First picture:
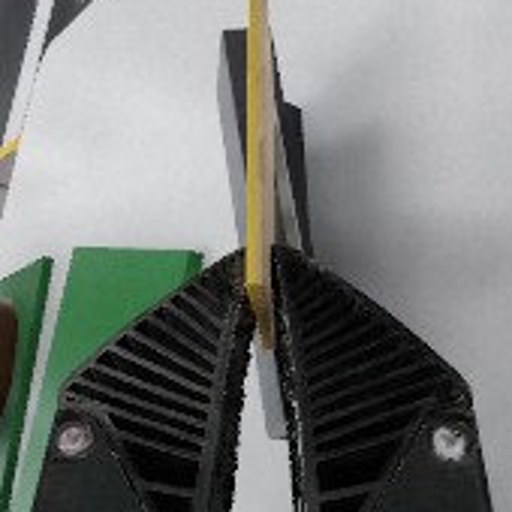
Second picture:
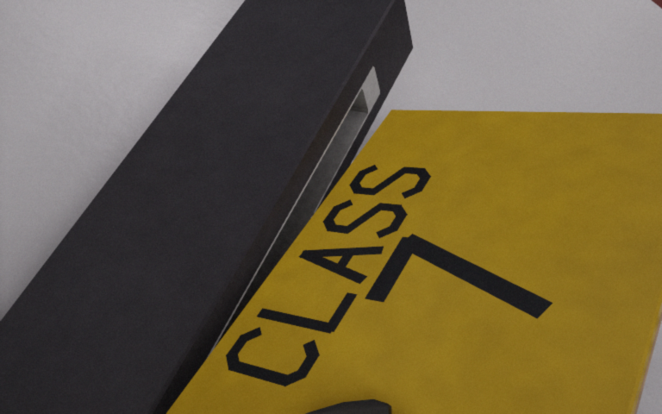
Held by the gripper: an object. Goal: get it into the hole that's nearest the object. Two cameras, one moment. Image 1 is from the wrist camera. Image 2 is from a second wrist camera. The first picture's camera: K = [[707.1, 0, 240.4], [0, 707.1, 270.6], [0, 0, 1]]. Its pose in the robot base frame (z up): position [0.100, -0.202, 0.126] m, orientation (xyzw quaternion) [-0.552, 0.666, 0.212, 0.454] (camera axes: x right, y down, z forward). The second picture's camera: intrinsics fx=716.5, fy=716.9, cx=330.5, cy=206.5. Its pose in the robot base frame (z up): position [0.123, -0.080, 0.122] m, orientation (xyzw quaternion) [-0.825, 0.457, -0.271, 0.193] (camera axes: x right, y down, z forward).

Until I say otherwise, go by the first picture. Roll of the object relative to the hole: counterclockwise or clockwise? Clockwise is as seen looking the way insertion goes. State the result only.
Clockwise
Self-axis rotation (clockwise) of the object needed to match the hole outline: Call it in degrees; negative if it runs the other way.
-9
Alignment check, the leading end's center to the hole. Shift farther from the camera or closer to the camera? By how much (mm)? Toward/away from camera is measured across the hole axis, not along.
2 mm farther
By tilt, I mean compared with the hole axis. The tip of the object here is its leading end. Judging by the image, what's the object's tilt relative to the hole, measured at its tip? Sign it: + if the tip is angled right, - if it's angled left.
9°
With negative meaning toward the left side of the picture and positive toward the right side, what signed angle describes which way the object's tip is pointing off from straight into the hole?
+9°
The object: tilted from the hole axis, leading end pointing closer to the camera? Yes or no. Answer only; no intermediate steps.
No
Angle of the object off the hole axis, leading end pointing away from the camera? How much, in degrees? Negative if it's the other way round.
5
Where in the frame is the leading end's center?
(268, 210)
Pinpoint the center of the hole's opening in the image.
(282, 215)
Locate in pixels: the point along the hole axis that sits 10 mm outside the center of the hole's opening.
(288, 197)
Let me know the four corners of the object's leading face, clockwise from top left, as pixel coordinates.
(262, 87), (273, 86), (275, 350), (262, 350)
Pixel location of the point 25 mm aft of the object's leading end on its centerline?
(263, 163)
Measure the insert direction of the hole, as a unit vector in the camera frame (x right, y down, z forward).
[-0.09, 0.37, 0.93]
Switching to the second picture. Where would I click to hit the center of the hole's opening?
(272, 267)
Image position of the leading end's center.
(288, 258)
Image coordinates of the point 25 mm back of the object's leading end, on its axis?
(445, 283)
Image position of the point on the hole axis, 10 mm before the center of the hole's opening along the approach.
(330, 282)
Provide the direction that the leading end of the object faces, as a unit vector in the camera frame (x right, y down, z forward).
[-0.82, -0.09, 0.56]
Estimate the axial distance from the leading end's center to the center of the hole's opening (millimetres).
4
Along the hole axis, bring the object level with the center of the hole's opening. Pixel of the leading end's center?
(263, 252)
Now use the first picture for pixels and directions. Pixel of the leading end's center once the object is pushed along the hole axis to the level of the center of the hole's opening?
(266, 217)
